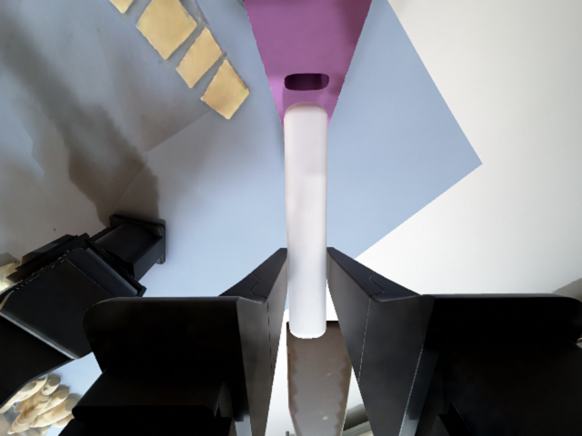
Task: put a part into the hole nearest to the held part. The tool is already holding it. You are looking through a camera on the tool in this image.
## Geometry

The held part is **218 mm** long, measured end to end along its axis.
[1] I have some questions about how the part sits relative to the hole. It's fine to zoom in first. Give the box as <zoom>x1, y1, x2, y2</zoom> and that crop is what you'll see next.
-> <zoom>200, 0, 470, 270</zoom>
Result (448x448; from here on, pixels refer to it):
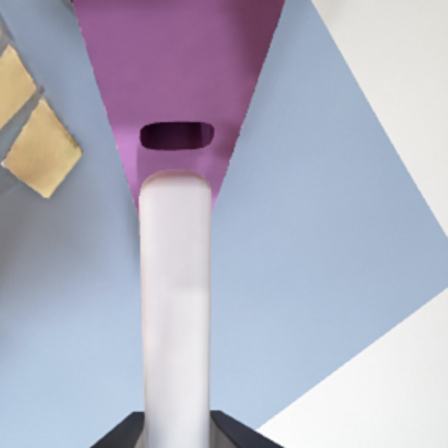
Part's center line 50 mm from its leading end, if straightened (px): [175, 352]

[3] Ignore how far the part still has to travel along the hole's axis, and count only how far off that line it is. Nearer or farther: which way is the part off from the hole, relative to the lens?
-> Nearer

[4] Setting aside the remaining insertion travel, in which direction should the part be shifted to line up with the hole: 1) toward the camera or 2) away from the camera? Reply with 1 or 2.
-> 2
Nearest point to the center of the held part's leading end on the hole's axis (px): [176, 177]
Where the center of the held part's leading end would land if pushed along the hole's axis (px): [174, 129]
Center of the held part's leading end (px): [174, 171]
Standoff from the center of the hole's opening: 10.9 mm
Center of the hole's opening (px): [176, 136]

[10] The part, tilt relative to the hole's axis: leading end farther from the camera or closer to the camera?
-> Closer
